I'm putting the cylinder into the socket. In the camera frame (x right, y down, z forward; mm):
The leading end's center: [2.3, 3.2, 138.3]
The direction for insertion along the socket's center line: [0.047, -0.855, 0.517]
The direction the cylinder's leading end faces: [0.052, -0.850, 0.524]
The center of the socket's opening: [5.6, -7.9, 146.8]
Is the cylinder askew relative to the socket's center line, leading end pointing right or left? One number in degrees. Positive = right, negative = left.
0
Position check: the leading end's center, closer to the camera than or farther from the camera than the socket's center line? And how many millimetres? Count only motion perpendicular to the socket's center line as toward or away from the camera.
closer, 1.6 mm
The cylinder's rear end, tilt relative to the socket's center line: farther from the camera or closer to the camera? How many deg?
0 degrees
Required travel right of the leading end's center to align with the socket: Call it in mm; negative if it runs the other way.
2.7
